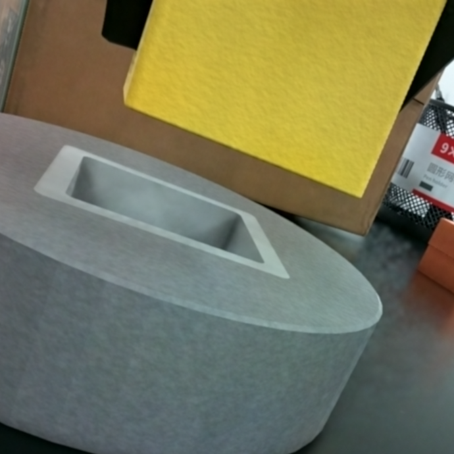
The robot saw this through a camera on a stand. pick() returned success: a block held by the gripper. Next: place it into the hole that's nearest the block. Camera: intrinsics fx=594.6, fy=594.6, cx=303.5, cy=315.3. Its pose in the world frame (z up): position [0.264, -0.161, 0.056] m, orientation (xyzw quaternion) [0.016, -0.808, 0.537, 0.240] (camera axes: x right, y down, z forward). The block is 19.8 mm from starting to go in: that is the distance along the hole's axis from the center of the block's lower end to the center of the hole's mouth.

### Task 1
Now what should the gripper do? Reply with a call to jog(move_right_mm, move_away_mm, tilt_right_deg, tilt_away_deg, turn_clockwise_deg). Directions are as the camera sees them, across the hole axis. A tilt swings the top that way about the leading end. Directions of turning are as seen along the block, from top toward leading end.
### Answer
jog(-6.6, 24.4, 1, -2, 1)
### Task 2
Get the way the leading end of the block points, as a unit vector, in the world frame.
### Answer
[-0.02, 0.04, -1.00]
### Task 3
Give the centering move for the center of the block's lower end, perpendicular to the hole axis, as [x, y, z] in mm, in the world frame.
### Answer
[3.1, -25.1, 0.0]
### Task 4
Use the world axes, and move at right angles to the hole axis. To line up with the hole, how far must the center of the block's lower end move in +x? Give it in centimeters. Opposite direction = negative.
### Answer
0.3
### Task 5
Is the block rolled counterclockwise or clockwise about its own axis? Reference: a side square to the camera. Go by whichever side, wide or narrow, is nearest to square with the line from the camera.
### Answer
counterclockwise
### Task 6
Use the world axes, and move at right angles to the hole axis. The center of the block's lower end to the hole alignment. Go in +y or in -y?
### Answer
-y
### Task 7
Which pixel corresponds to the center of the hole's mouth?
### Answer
(168, 206)
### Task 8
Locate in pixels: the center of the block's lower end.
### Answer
(233, 140)
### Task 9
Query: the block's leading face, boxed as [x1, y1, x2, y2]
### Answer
[122, 90, 363, 201]
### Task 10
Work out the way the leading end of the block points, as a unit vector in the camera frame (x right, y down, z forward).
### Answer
[-0.38, 0.88, 0.28]
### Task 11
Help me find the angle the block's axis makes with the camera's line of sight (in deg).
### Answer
86
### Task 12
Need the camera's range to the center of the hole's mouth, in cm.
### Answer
12.8 cm
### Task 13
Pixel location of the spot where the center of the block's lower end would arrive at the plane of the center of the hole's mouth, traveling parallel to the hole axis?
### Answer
(190, 250)
